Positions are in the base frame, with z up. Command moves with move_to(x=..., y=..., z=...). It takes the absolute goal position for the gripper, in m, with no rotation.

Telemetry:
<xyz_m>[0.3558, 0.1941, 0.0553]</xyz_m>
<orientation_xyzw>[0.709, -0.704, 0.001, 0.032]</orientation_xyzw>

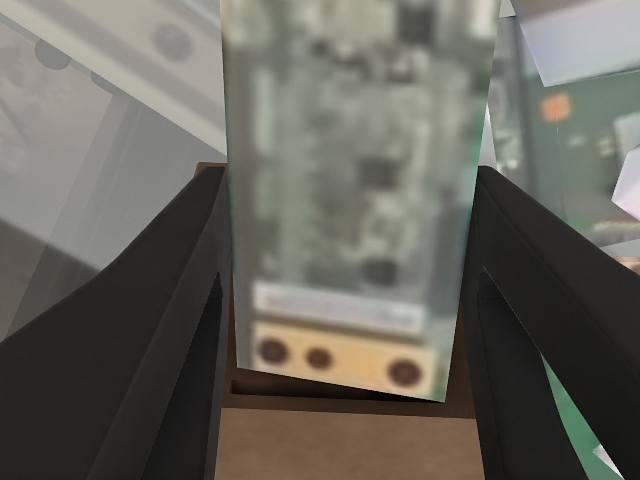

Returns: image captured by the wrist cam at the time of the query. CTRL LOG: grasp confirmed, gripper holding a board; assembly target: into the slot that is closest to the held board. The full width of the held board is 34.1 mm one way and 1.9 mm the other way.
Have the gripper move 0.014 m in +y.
move_to(x=0.3558, y=0.2081, z=0.0553)
